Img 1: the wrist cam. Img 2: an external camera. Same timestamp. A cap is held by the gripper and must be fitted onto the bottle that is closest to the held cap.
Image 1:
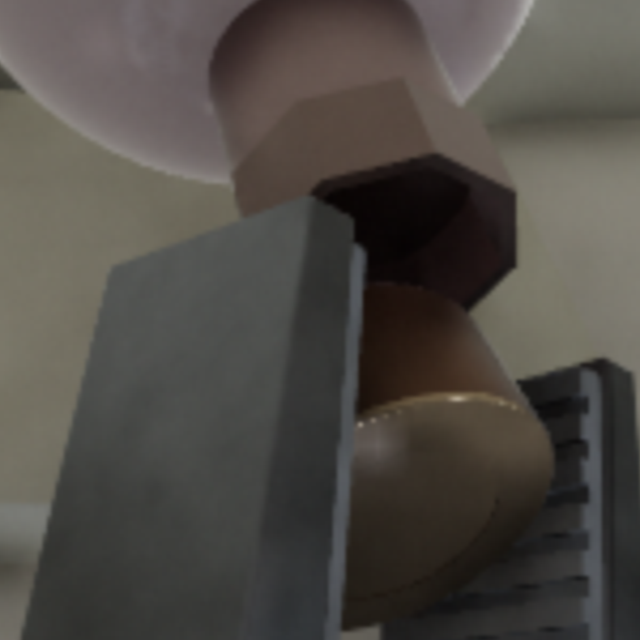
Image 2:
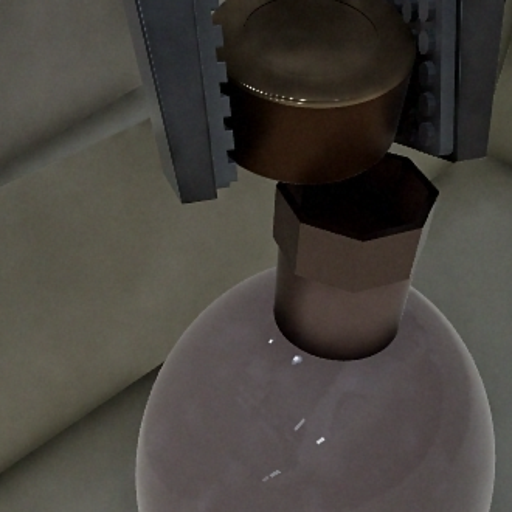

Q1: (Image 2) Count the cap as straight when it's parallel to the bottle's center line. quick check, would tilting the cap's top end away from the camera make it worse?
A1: no

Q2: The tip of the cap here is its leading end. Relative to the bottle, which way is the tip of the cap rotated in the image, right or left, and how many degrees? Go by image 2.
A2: Left, 2 degrees

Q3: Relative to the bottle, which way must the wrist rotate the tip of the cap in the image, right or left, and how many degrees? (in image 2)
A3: Right, 2 degrees

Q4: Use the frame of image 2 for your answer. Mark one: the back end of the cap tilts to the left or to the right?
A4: right

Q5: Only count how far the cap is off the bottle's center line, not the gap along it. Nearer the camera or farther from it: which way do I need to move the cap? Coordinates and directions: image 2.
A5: Nearer the camera.

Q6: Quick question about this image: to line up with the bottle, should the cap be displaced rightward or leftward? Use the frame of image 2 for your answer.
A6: It should be displaced rightward.

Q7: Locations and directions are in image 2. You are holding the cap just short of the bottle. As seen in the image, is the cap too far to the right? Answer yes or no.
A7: No

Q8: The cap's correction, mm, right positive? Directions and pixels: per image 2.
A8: 9.8 mm
